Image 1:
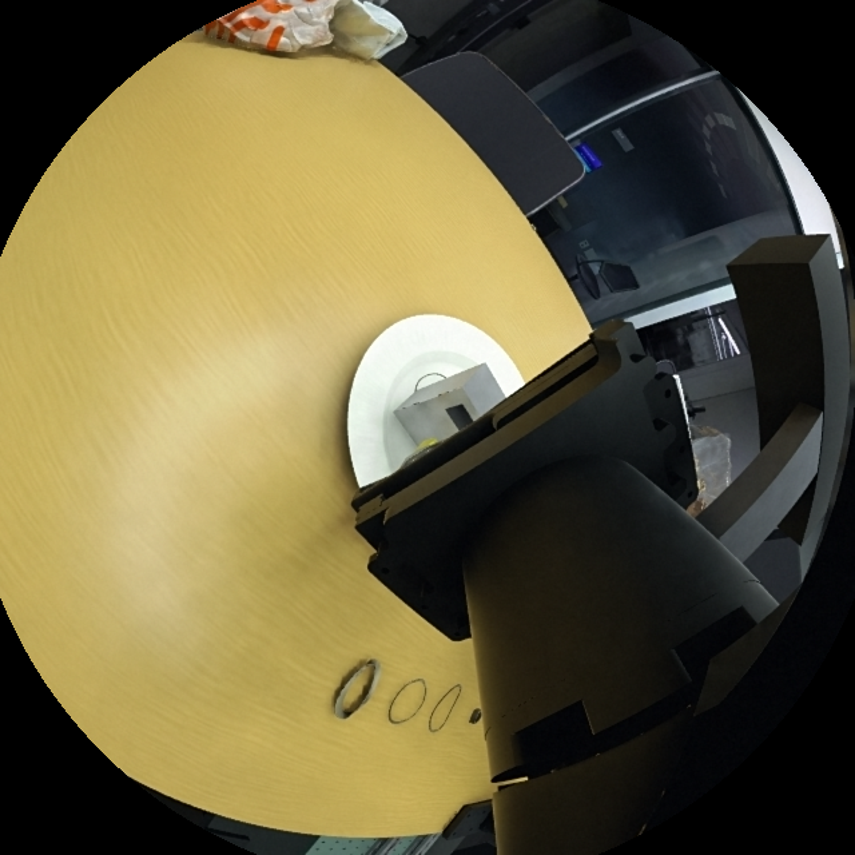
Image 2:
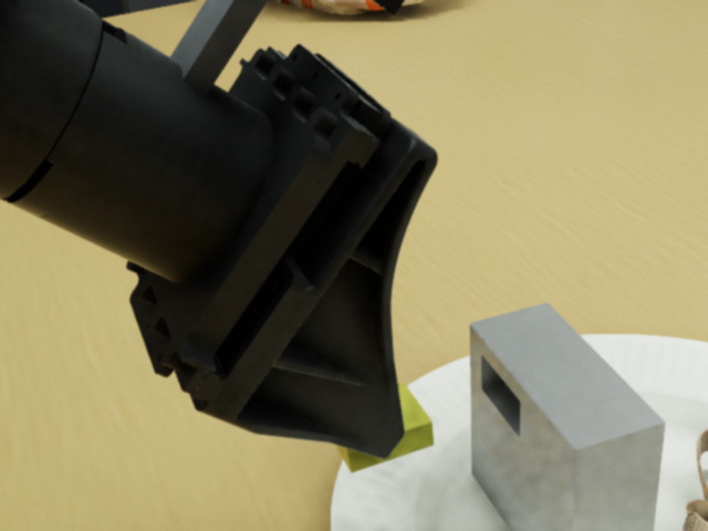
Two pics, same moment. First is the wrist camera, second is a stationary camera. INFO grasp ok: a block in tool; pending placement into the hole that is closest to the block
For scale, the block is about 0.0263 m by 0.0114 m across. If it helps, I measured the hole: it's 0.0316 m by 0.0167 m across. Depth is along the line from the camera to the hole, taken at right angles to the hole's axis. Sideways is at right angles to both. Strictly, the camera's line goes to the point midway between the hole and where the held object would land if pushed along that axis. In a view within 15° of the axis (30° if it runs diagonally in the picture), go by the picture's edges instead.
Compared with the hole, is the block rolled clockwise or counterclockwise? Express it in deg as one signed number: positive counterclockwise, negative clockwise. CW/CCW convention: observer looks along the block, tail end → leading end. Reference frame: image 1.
2
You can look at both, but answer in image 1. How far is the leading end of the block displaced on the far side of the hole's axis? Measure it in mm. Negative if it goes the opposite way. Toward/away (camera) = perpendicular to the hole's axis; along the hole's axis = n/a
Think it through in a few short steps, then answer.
Image 1: leading end at (441, 455), hole at (465, 425)
Image 2: leading end at (419, 412), hole at (500, 395)
Let g be the gap along the axis, d the offset away from image 1's camera, and s the offset to the right in image 1
s ≈ 0.3 mm
In image 1 it looks 22.9 mm out along the axis: 0.75 g + 0.66 d = 22.9
In image 2 it looks -2.0 mm across the axis (down is positive): 0.97 d + 0.25 s = -2.0
Solving: g = 32.4 mm, d = -2.1 mm
Answer: -2.1
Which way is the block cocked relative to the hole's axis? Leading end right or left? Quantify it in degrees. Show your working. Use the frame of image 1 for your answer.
Leading end at (441, 455)
10 mm back along its center line: (432, 466)
If it were straight, that would be at (432, 466)
The difference has a component of 0.0 px left
At about 1.72 px/mm, that's 0.0 / 1.72 = 0.0 mm
Its tail end leans asin(0.0 / 10) = 0° that way
Answer: 0 deg
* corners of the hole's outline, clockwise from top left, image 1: (444, 409), (462, 403), (486, 442), (468, 445)
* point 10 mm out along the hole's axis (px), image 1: (458, 434)
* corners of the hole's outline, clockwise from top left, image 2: (481, 353), (520, 401), (519, 438), (481, 388)
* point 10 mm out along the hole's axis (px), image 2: (475, 402)
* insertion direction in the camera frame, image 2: [0.94, -0.23, 0.26]
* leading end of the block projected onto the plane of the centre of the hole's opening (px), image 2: (499, 389)
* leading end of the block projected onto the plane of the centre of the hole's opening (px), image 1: (467, 424)
